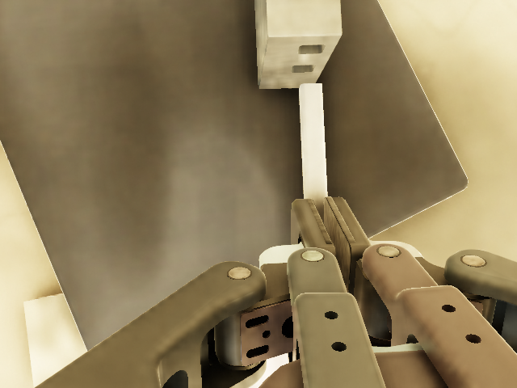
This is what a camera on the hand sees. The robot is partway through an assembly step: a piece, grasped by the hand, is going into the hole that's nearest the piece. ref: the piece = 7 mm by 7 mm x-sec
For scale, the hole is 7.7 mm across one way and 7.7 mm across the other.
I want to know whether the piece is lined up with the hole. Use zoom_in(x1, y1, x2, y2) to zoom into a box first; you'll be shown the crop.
zoom_in(240, 40, 370, 170)
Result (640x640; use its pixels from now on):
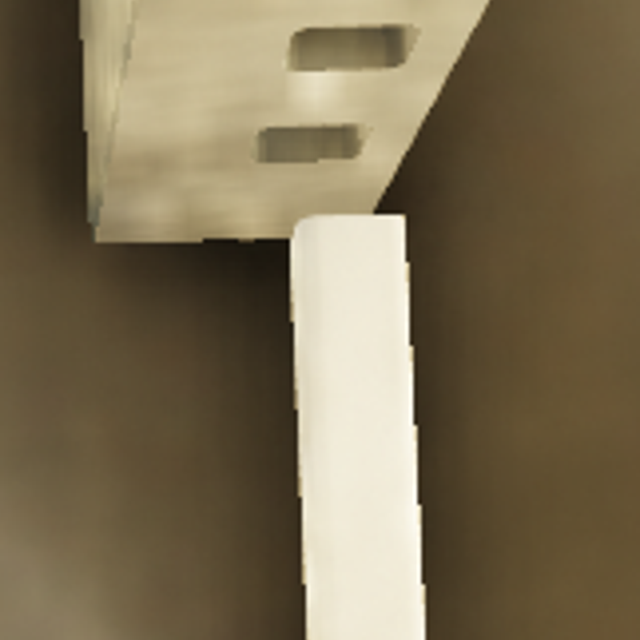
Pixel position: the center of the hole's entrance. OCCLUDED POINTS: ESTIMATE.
(309, 143)
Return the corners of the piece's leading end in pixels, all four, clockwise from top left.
(300, 216), (406, 214), (389, 244), (287, 247)
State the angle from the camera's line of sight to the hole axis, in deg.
72.4 deg
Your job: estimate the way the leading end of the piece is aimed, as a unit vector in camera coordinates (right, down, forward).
[-0.04, -1.00, 0.09]
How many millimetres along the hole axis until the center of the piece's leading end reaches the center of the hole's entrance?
6.1 mm
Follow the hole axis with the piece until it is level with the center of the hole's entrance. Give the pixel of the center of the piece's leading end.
(341, 142)
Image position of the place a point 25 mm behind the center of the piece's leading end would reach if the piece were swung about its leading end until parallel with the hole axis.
(365, 600)
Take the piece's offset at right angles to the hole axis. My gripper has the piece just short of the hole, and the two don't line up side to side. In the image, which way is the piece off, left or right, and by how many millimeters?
Right, 2.1 mm
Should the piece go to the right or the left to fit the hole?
It should go to the left.
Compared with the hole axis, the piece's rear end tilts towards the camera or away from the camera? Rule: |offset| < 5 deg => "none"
none
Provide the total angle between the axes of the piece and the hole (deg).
0.4 deg
